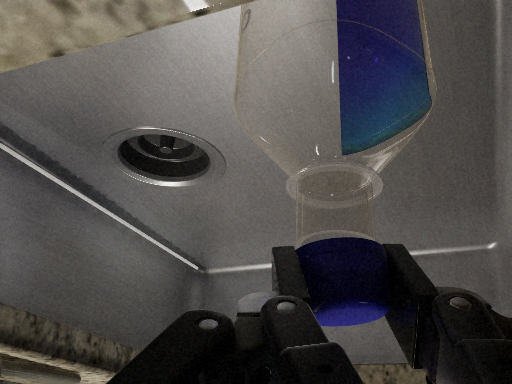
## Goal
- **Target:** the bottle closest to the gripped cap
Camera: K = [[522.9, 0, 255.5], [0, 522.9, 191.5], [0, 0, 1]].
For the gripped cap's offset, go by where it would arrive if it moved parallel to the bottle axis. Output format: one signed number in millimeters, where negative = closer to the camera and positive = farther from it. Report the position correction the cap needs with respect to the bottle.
-1.8
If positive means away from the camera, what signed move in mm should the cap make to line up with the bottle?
-1.8 mm
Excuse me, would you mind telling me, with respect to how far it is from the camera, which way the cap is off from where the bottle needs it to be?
Too far from the camera
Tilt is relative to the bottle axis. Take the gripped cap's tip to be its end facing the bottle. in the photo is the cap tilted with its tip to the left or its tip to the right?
left
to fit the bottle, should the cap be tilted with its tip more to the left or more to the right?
right
